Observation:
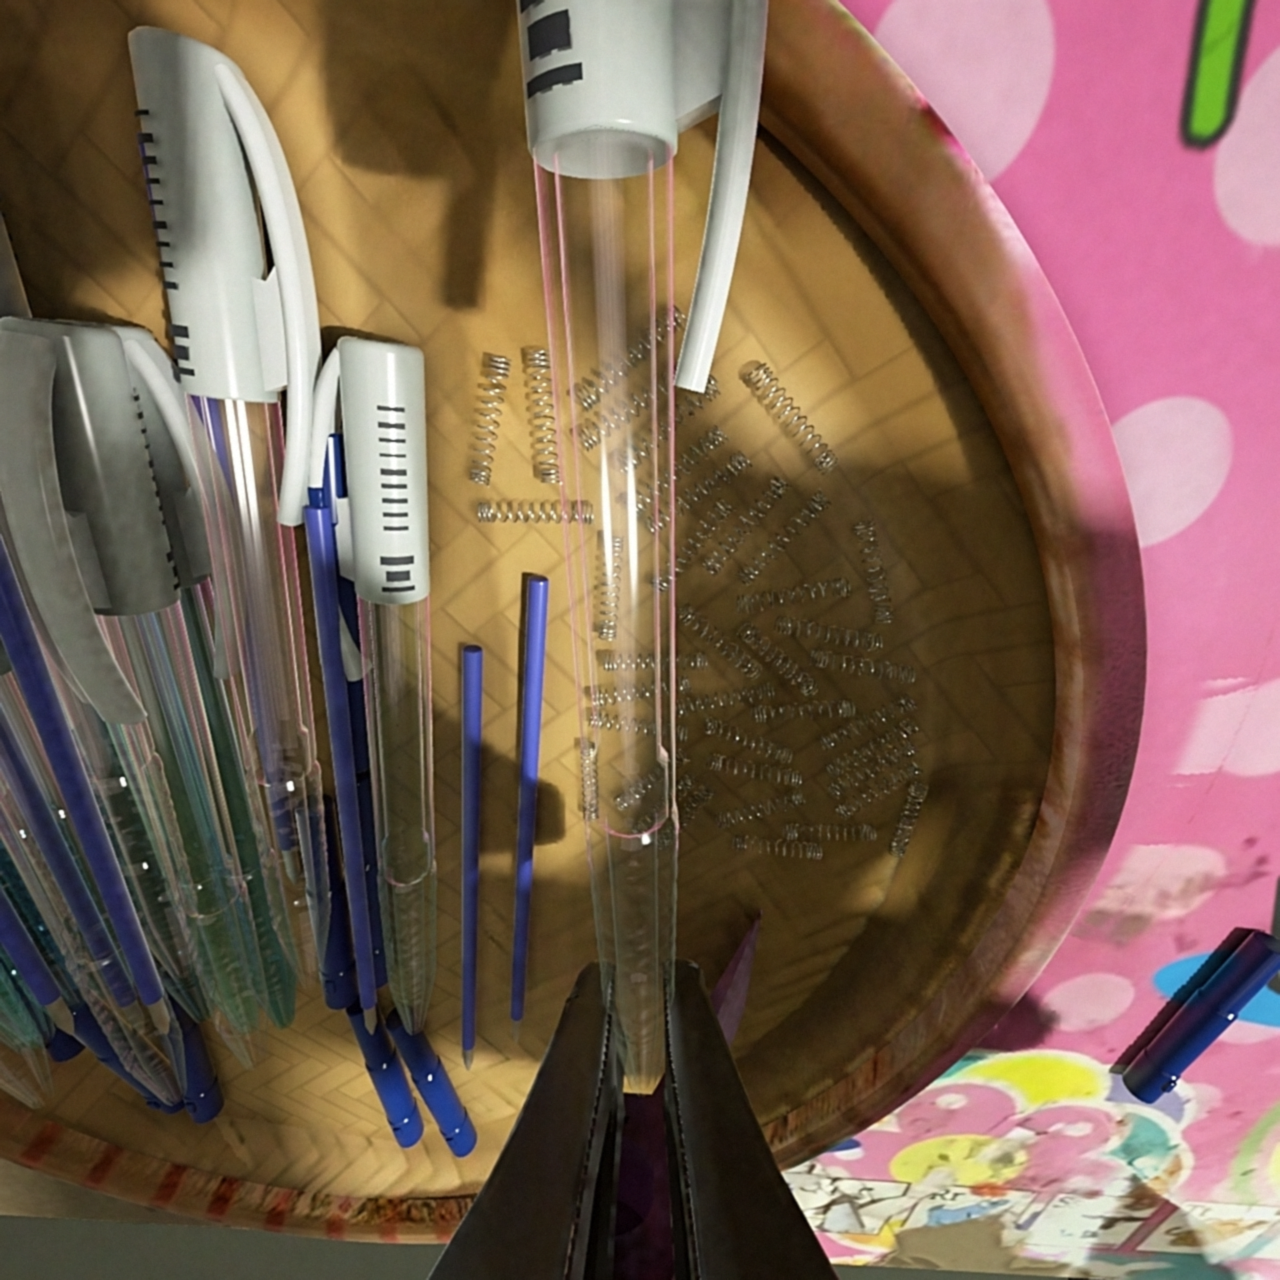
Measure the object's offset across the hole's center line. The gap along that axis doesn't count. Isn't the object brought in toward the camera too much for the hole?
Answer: No
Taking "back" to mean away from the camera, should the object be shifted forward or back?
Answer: forward
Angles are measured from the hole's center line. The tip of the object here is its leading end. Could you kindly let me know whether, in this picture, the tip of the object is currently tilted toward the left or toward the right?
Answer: The tip is tilted toward the right.
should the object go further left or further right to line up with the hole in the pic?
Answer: further left
